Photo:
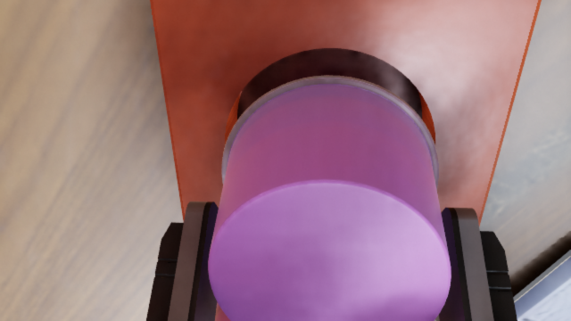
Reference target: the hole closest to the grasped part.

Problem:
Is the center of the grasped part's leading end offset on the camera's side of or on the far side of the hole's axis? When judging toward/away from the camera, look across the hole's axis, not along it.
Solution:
Far side

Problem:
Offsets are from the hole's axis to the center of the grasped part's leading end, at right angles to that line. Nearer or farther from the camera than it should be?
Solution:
farther
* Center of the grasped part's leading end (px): [327, 177]
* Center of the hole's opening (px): [327, 152]
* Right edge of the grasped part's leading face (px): [436, 179]
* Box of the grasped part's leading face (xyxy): [223, 73, 436, 259]
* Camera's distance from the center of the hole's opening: 15.8 cm
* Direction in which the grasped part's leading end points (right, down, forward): [0.10, -0.47, 0.88]
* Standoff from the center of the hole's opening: 11 mm
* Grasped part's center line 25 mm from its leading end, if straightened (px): [327, 219]
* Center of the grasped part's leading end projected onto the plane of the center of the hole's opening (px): [327, 162]
